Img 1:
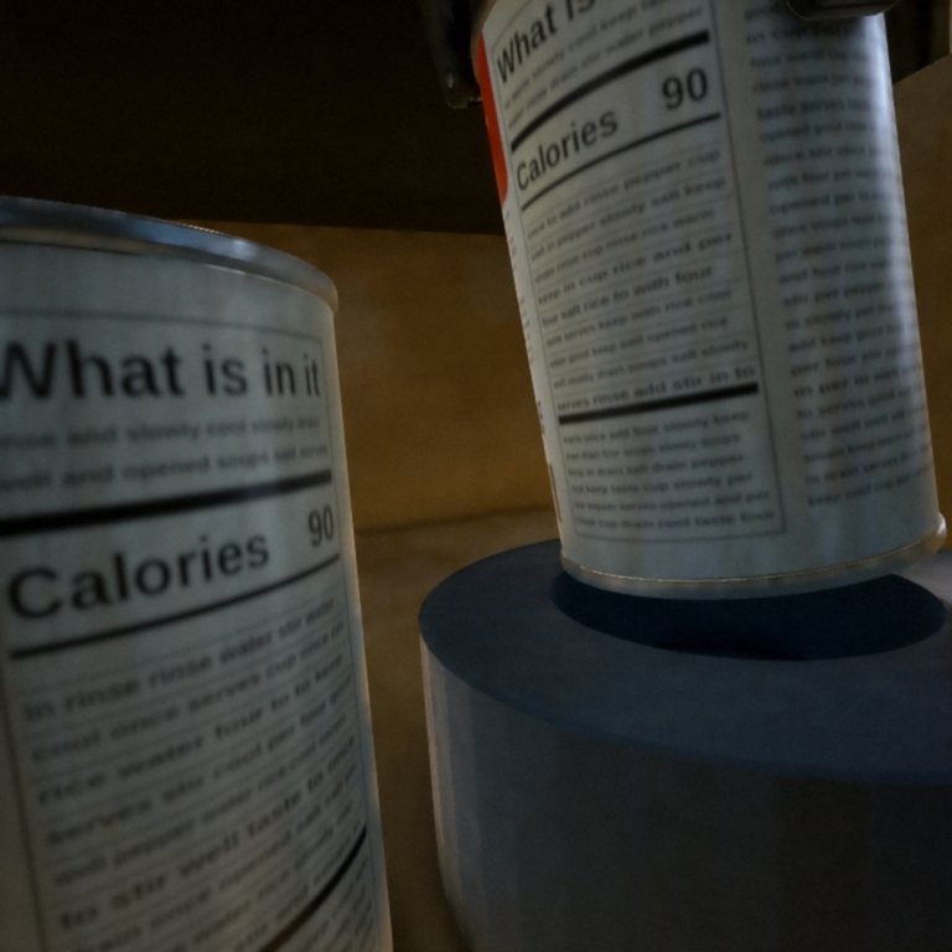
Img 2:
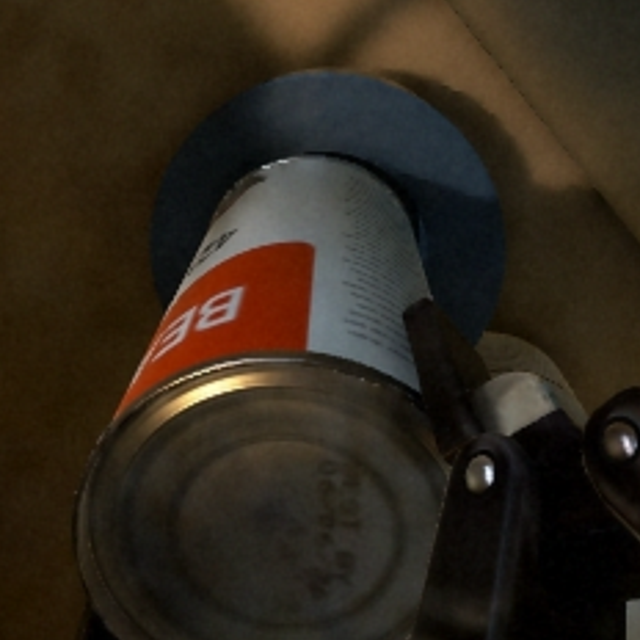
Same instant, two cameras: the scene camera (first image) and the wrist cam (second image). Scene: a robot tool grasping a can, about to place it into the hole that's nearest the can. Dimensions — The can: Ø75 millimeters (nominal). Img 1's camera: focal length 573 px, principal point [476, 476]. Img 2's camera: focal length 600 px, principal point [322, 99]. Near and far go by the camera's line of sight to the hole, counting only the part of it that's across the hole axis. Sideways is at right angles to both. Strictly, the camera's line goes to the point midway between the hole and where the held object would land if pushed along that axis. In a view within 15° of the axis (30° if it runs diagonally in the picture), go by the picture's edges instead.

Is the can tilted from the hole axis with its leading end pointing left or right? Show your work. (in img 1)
Leading end at [729, 539]
50 mm back along its center line: [696, 313]
If it were straight, that would be at [724, 309]
The difference has a component of 27.9 px left
At about 5.08 px/mm, that's 27.9 / 5.08 = 5.5 mm
Its tail end leans asin(5.5 / 50) = 6° that way, so its leading end points right
=> right
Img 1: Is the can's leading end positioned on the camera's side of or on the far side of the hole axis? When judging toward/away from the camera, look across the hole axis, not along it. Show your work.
Img 1: leading end at [729, 539], hole at [723, 586]
Img 2: leading end at [311, 255], hole at [324, 251]
Let g be the gap along the axis, d the offset away from img 1's camera, and s the offset to the right in img 1
s ≈ 1.6 mm
In img 1 it looks 10.5 mm out along the axis: 0.96 g + 0.29 d = 10.5
In img 2 it looks -4.4 mm across the axis (right is positive): -1.0 d - 0.06 s = -4.4
Solving: g = 9.6 mm, d = 4.3 mm
=> far side
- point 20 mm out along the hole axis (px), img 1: [720, 496]
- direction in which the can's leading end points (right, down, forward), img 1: [0.19, 0.98, 0.10]
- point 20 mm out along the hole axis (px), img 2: [321, 272]
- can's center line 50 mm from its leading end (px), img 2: [303, 339]
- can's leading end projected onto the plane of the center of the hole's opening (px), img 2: [313, 246]
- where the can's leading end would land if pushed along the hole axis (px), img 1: [730, 581]
